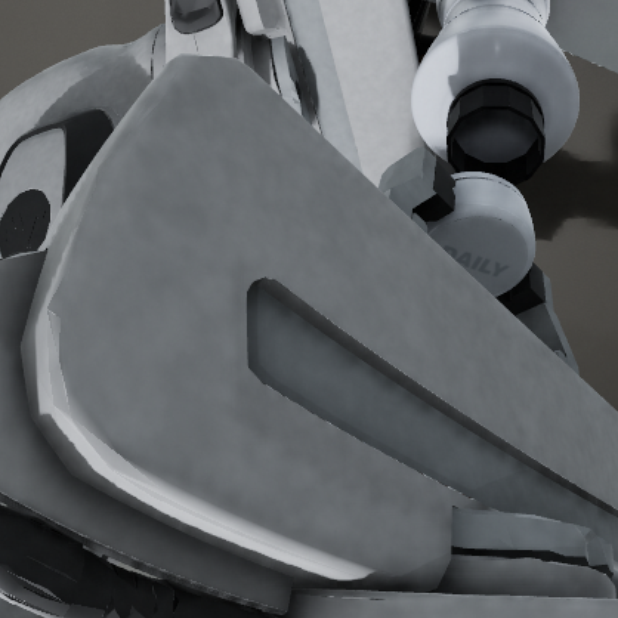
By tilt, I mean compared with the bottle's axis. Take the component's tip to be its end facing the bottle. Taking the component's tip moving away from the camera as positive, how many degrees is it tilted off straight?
4°
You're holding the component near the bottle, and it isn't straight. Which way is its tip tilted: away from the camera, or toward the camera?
away
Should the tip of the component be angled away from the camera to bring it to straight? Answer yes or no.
no
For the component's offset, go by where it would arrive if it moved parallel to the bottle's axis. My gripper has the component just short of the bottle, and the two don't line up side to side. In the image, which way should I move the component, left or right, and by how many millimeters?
Right, 8.6 mm
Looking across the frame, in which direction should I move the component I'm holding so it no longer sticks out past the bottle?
To the right.
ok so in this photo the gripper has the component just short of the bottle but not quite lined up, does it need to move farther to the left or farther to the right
farther to the right
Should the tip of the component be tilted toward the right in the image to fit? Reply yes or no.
yes
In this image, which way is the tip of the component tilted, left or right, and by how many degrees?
Left, 8 degrees
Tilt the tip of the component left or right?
Right
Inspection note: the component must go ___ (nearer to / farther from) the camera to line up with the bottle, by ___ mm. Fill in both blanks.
Nearer to, 15.4 mm
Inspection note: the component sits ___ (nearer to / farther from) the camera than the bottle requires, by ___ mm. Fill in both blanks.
Farther from, 15.4 mm
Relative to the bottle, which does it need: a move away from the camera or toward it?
toward
